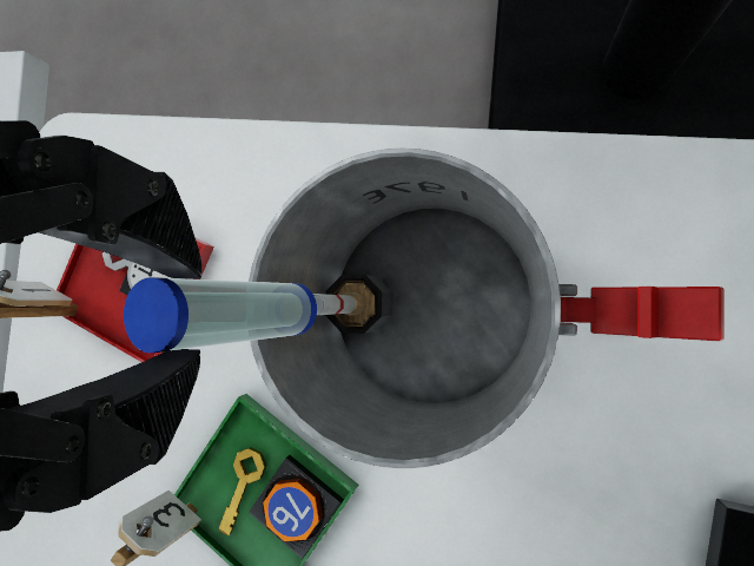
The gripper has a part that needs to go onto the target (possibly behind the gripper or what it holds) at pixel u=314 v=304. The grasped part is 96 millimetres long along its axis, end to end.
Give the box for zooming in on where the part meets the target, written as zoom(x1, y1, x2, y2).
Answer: zoom(230, 250, 350, 370)
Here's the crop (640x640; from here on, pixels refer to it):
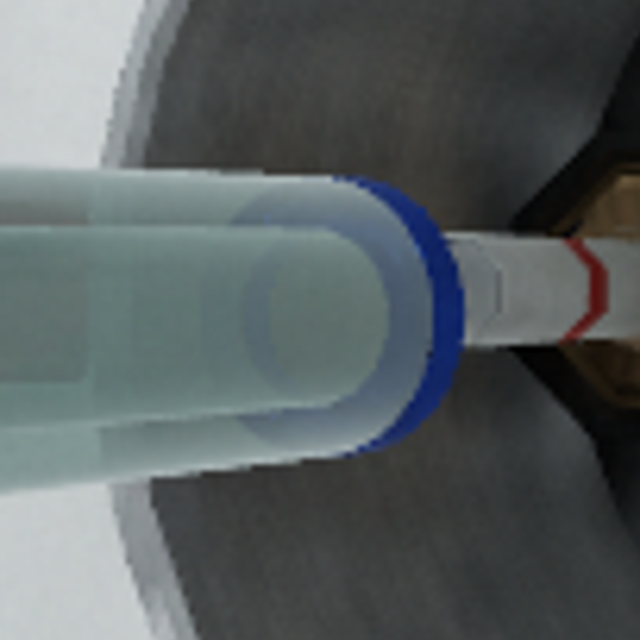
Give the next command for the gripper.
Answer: Swing the part's rear end 11° nearer to the camera, pivoting on its leading end. Shift the part 2.3 mm toward the top of the picture and 5.8 mm nearer to the camera. Then slide it straight on.
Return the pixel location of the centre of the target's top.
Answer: (450, 290)
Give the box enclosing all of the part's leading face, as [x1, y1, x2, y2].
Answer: [233, 177, 466, 453]
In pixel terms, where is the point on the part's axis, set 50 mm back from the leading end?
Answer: (17, 328)
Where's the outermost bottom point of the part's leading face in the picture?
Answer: (350, 453)
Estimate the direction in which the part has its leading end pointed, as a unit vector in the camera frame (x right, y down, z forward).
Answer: [0.41, 0.02, 0.91]
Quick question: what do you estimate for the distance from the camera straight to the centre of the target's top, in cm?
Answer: 29.1 cm
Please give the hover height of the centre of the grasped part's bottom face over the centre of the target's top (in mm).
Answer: 14.2 mm
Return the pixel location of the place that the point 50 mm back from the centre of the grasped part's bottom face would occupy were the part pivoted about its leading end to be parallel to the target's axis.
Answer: (119, 322)
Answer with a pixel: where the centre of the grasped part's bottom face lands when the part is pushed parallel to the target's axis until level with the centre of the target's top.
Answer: (398, 313)
